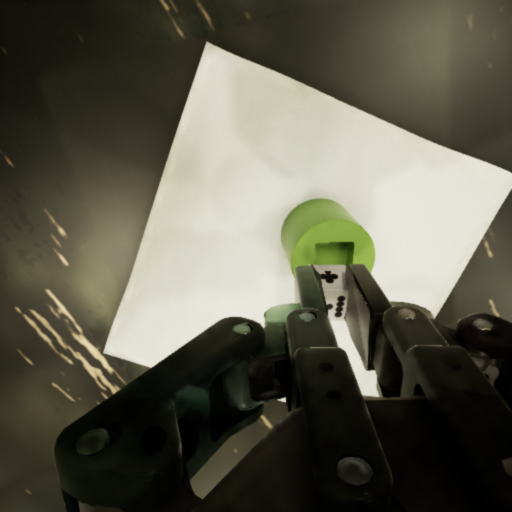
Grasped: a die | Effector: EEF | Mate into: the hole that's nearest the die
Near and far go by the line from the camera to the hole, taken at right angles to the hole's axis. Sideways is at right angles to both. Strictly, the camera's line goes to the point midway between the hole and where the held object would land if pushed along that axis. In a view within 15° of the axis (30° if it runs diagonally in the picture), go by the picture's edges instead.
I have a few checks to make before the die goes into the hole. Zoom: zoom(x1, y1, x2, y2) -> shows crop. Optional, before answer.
zoom(240, 220, 370, 350)
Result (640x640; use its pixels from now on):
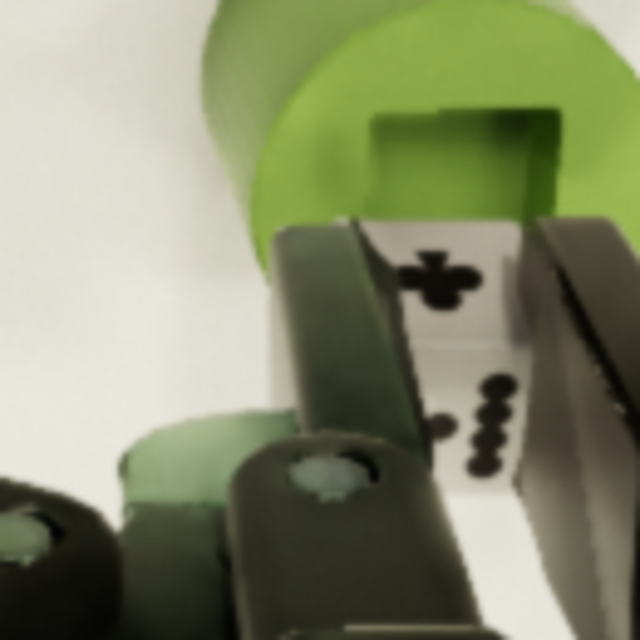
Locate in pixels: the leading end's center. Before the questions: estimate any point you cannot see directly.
(411, 290)
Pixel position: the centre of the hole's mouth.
(461, 201)
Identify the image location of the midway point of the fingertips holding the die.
(433, 339)
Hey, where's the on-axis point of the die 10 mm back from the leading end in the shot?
(429, 375)
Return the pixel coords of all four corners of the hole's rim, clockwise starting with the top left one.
(370, 113), (564, 105), (549, 285), (361, 294)
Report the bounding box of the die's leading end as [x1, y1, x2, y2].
[307, 213, 521, 362]
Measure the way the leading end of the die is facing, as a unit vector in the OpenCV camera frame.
[-0.02, -0.62, 0.79]
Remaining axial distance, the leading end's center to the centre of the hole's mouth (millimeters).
17.5 mm
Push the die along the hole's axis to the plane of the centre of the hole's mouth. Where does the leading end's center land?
(366, 203)
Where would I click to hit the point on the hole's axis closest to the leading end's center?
(514, 287)
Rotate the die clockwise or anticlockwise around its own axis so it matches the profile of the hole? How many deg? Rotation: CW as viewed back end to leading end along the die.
0.6 deg anticlockwise
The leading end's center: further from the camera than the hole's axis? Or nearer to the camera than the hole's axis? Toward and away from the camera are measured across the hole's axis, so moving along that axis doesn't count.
nearer
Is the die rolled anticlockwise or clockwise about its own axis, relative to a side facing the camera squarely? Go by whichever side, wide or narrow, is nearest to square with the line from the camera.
clockwise
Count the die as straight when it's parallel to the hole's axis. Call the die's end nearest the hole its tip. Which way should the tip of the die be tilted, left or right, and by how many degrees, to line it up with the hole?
Left, 10.7 degrees
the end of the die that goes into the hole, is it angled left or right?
right
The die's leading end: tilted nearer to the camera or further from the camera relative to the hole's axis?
nearer
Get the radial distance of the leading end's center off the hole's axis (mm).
8.5
